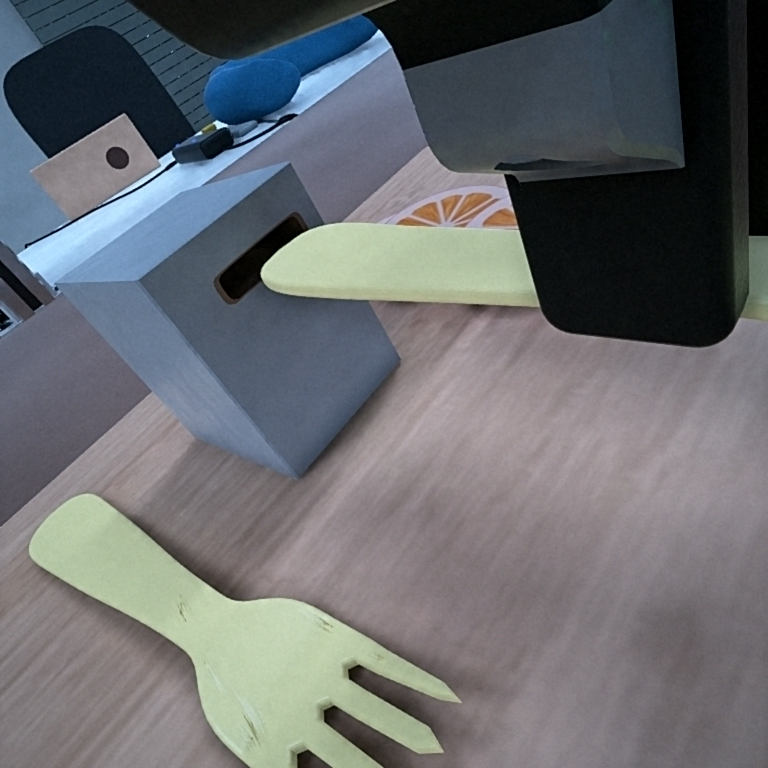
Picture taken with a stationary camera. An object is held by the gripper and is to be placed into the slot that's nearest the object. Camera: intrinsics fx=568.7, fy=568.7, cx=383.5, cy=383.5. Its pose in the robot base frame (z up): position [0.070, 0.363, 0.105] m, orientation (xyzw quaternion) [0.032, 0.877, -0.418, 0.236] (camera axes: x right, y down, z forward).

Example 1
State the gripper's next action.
Tilt the object's rear end 3 degrees toward the top of the picture and 3 degrees nearer to the camera, pivoting on its leading end. Then slide it straight in.
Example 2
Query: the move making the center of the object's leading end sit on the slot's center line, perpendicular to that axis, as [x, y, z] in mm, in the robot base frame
[0.0, -0.1, 0.0]
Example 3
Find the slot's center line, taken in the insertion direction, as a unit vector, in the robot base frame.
[0.86, -0.52, 0.00]
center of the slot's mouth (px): [264, 256]
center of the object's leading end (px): [280, 255]
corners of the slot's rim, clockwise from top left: [215, 278], [293, 212], [308, 237], [233, 303]
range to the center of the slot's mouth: 13.8 cm
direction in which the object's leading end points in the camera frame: [-0.72, -0.16, 0.67]
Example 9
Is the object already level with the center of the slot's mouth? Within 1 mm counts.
no
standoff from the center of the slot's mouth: 6.9 mm
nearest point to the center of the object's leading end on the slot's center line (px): [280, 255]
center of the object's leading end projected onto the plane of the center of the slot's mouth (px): [264, 256]
